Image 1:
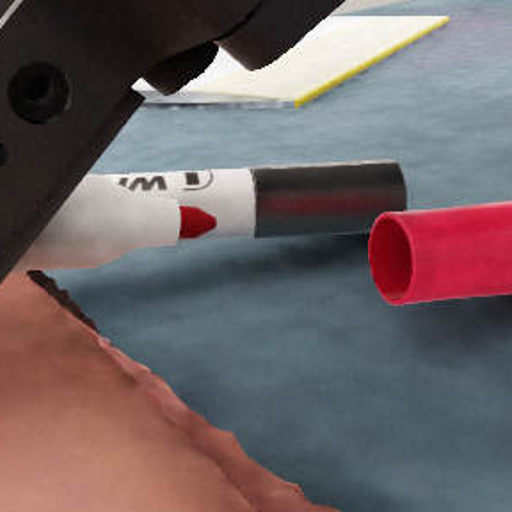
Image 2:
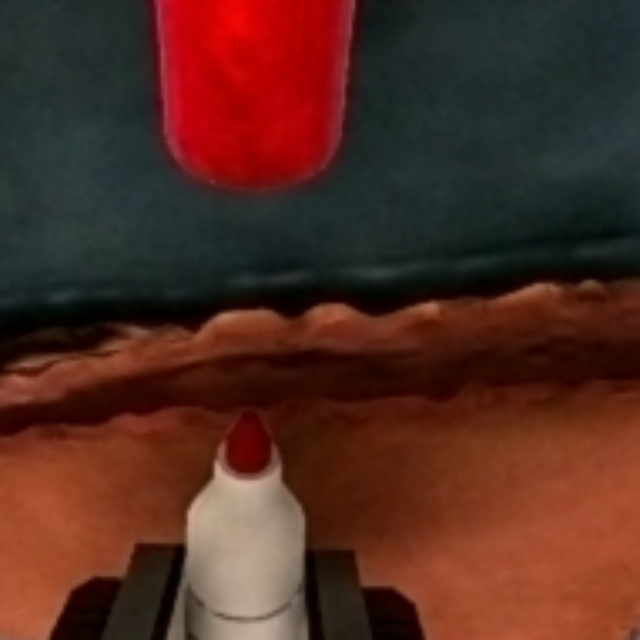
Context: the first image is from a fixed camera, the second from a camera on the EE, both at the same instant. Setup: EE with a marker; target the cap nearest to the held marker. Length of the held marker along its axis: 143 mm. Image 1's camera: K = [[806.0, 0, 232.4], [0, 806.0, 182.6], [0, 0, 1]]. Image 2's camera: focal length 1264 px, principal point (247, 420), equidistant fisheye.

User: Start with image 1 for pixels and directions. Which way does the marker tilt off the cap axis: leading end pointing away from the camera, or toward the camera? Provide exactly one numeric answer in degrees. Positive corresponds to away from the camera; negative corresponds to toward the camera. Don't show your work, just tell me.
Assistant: 1
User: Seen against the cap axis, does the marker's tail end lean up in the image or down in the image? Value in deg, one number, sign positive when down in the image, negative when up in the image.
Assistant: -5
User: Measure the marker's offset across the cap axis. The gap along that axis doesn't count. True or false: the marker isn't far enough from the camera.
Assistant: True
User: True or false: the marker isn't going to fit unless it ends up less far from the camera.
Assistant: False
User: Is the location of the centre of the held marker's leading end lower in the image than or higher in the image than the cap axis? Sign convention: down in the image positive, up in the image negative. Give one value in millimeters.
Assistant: -8
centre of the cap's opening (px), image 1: (390, 258)
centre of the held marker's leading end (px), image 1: (214, 222)
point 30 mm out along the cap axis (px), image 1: (208, 275)
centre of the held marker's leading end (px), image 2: (249, 417)
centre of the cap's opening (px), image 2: (253, 133)
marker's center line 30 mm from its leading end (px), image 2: (243, 589)
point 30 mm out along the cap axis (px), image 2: (249, 358)
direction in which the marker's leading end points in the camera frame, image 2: [0.02, -0.67, -0.74]
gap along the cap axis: 29 mm
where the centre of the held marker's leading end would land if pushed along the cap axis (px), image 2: (253, 196)
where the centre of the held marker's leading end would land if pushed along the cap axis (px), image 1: (395, 209)
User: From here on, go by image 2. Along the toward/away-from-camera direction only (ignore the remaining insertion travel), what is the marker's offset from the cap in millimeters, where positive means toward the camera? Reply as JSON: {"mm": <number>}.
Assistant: {"mm": 8}
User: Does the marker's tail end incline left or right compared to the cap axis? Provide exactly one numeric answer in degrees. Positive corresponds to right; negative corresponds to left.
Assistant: -1
